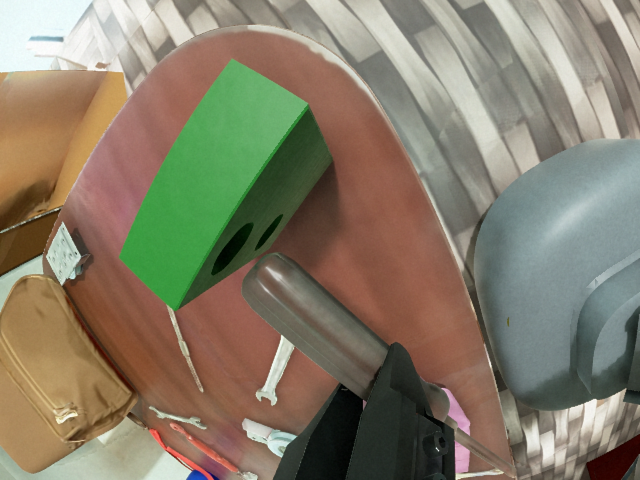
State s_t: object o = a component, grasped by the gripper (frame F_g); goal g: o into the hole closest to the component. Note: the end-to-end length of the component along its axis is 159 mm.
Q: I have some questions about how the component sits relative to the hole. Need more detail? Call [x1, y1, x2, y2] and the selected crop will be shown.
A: [150, 120, 460, 430]
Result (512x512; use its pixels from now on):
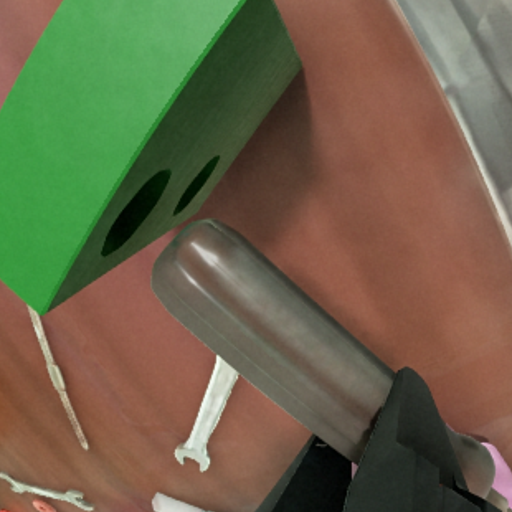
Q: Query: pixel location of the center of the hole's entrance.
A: (136, 212)
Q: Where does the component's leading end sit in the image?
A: (173, 243)
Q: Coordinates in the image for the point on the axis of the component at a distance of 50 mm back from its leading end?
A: (362, 408)
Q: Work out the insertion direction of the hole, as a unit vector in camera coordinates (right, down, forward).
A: [-0.80, -0.60, -0.01]
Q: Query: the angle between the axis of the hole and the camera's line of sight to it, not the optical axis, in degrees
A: 78 degrees
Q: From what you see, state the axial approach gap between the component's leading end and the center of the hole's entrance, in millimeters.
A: 9 mm
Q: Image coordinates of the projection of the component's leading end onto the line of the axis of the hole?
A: (174, 242)
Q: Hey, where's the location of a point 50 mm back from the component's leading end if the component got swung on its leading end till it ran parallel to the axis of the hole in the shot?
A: (376, 388)
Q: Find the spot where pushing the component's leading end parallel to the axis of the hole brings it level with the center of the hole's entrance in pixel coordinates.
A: (135, 213)
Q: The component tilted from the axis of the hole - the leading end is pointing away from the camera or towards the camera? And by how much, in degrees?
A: away, 1 degree
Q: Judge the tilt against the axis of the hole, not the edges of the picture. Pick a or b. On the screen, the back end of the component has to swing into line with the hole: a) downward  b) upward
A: b
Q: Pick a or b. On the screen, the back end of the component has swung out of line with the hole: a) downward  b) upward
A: a
